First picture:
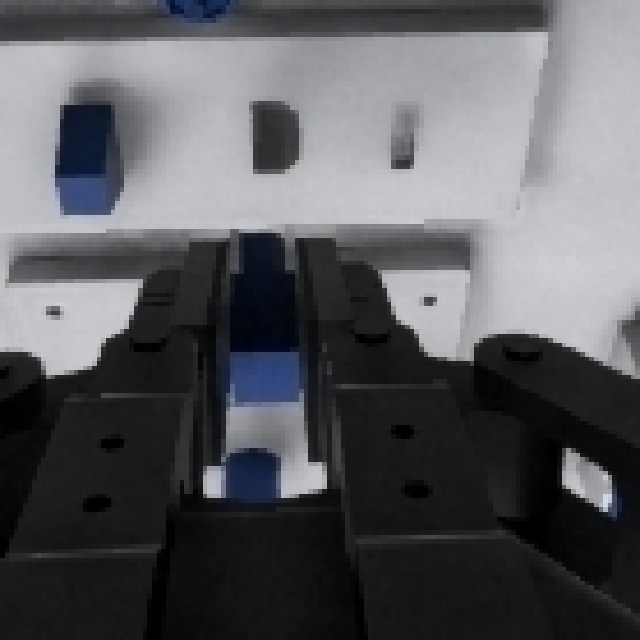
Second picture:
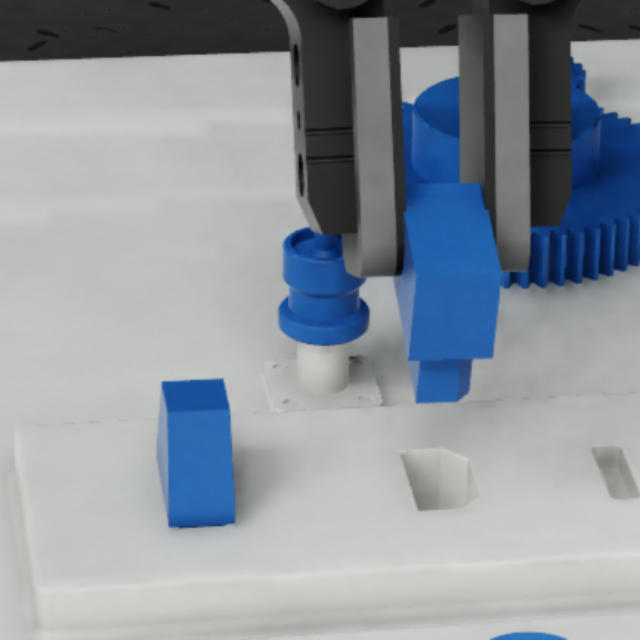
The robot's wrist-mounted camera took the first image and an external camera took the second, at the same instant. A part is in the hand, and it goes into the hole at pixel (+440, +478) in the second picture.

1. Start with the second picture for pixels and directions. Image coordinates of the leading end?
(436, 365)
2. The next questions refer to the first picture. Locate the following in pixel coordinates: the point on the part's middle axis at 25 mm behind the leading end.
(265, 375)
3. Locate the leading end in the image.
(263, 255)
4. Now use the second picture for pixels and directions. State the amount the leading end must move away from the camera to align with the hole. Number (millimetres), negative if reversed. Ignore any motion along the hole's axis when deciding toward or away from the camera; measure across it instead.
+10.1
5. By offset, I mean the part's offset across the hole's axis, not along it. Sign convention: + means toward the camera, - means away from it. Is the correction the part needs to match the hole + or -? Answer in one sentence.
The correction is -.
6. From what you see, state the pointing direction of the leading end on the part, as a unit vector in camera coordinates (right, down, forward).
[-0.11, 0.79, 0.60]
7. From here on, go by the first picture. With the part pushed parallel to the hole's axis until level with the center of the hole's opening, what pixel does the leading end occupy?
(262, 175)
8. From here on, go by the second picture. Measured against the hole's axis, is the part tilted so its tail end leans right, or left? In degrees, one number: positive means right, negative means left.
+2.8
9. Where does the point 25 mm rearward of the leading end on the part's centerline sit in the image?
(449, 233)
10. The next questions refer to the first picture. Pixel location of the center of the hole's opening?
(275, 138)
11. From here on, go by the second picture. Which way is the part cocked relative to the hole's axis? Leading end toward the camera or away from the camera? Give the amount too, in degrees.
Away, 12.8°
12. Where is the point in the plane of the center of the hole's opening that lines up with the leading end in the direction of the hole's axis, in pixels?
(431, 511)
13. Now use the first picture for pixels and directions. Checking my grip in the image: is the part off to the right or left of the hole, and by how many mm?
Left, 2.8 mm
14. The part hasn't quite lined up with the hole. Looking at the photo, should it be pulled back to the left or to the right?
It should be pulled back to the right.
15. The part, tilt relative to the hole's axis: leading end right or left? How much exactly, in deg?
Left, 0.8°
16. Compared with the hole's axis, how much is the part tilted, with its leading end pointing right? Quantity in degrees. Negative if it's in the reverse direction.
-0.8
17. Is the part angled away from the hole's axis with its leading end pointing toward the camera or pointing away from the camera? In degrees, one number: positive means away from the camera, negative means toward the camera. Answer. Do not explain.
-13.1
